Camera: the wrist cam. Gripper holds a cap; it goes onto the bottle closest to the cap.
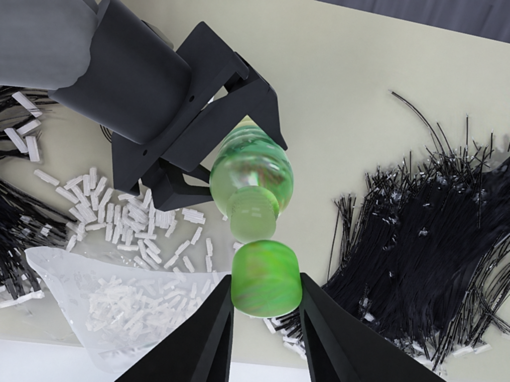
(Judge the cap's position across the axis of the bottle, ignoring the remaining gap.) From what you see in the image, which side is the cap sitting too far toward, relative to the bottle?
The right
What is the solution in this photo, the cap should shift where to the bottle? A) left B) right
A
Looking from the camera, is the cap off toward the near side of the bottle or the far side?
Far side
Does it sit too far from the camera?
Yes.
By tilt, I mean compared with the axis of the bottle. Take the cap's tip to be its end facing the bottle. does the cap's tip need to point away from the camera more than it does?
yes
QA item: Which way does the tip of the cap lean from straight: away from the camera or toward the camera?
The tip leans 11° toward the camera.
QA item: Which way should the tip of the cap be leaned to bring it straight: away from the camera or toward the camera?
The tip should be leaned 11° away from the camera.
